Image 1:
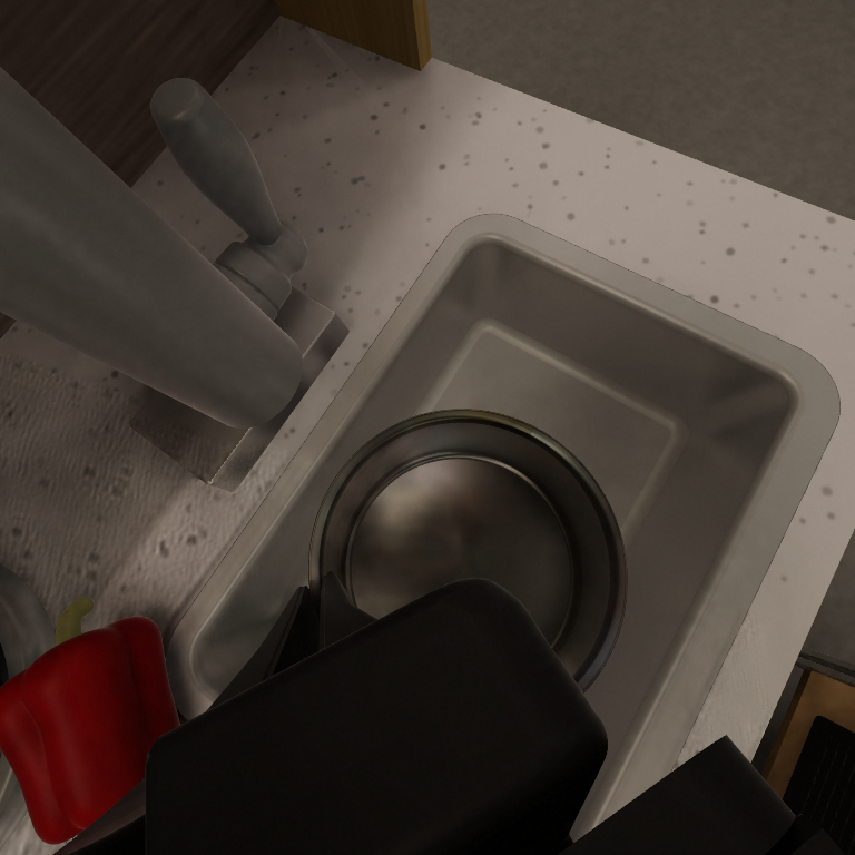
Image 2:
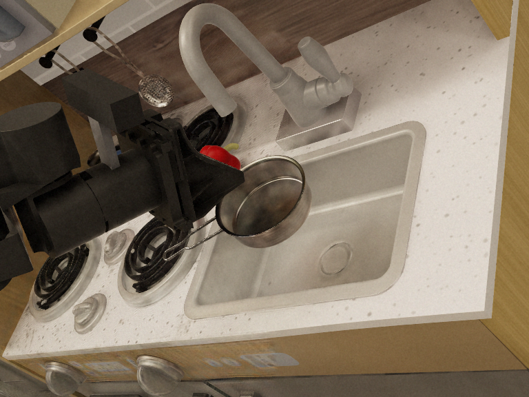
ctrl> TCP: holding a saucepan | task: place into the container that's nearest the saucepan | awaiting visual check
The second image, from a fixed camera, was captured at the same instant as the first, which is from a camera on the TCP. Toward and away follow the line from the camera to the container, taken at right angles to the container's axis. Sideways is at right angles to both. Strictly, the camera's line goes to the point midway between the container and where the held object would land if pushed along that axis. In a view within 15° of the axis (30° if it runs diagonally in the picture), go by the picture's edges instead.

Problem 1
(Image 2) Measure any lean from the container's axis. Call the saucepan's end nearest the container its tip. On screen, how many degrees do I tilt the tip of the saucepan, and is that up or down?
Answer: 8°, up
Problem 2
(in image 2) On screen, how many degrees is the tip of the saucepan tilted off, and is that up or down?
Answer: 8°, down
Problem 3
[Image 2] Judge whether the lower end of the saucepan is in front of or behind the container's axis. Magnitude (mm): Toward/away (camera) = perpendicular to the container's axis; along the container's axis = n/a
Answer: Behind, 17 mm
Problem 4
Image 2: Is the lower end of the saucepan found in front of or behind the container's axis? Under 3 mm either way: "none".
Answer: Behind
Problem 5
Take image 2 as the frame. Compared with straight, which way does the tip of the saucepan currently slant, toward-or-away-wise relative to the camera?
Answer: Away from the camera
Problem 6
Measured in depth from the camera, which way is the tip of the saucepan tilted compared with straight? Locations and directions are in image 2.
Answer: Away from the camera
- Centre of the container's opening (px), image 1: (495, 525)
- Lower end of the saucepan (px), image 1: (460, 561)
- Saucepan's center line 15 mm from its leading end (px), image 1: (463, 556)
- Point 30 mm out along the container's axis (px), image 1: (499, 523)
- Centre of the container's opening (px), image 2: (296, 221)
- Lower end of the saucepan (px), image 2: (272, 212)
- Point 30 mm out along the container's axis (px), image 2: (277, 204)
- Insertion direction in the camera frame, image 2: [0.63, 0.55, 0.55]
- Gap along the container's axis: 17 mm
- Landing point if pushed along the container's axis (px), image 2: (283, 221)
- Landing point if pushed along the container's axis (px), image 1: (461, 559)
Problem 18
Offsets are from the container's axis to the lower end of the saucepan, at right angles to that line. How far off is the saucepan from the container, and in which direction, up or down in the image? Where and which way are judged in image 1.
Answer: 13 mm down
